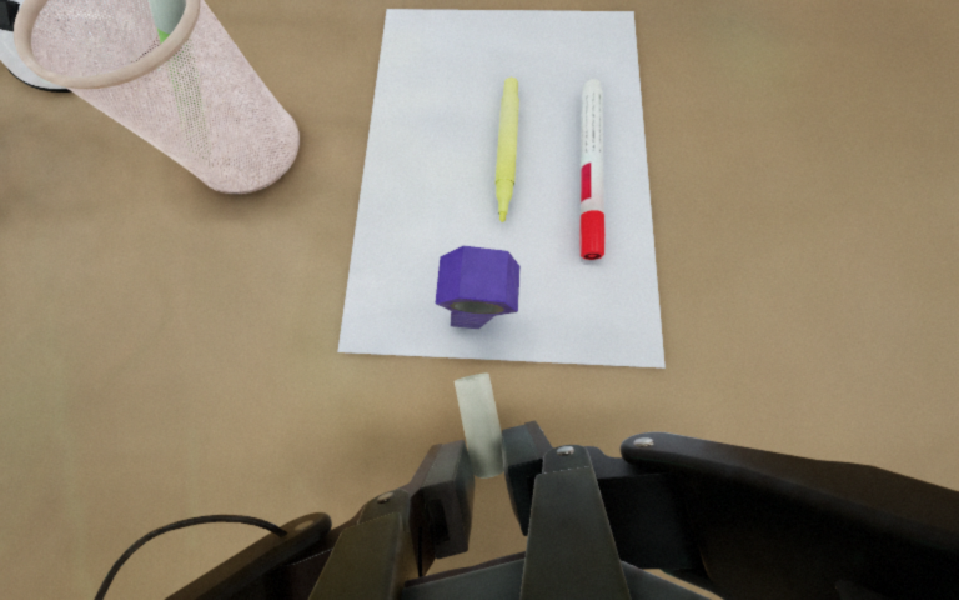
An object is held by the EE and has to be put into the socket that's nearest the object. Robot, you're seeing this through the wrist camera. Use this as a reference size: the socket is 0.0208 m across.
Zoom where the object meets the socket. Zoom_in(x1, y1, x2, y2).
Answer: zoom_in(310, 230, 570, 490)
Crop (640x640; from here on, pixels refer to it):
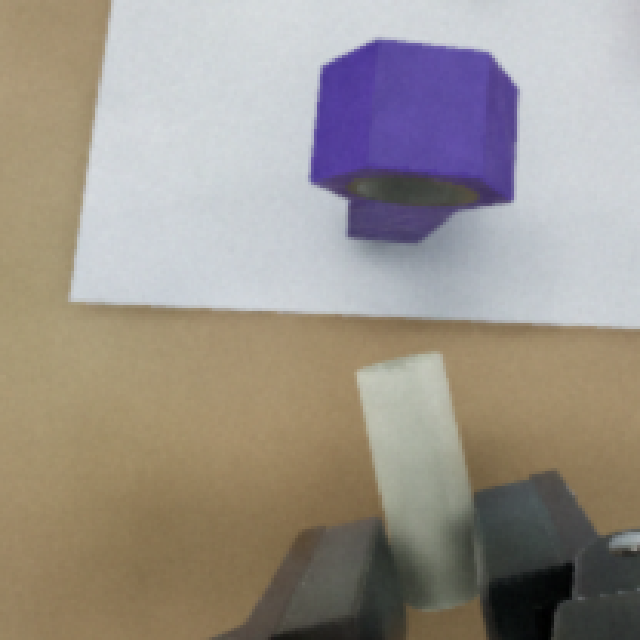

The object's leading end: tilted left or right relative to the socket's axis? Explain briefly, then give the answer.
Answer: Leading end at x=398, y=362
30 mm back along its center line: x=435, y=538
If it were straight, that would be at x=384, y=548
The difference has a component of 51.2 px right
At about 5.96 px/mm, that's 51.2 / 5.96 = 8.6 mm
Its tail end leans asin(8.6 / 30) = 17° that way, so its leading end points left
Answer: Left

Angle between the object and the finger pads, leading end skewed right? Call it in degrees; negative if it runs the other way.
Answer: +1

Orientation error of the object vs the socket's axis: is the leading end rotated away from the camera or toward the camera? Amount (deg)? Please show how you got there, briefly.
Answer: If it were straight, the object would be seen about 90° from end-on
It's seen about 96° from end-on
Its tail end leans 96 - 90 = 6° away from the camera, so its leading end points toward the camera
Answer: Toward, 6°

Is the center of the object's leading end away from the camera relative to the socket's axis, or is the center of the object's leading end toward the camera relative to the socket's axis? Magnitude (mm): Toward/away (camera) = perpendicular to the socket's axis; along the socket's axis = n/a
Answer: Unclear from this view: somewhere between 4.0 mm toward and 8.0 mm away. A closer look or another angle would help.

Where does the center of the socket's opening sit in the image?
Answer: x=412, y=192

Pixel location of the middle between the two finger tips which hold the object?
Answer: x=440, y=559

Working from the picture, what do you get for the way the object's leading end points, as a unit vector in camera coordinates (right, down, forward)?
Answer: [-0.21, -0.97, 0.12]

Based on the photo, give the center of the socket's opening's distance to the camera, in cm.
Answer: 14.7 cm

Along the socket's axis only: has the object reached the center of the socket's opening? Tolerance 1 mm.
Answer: No

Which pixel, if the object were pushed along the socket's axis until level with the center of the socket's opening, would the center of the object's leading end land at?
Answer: x=412, y=190
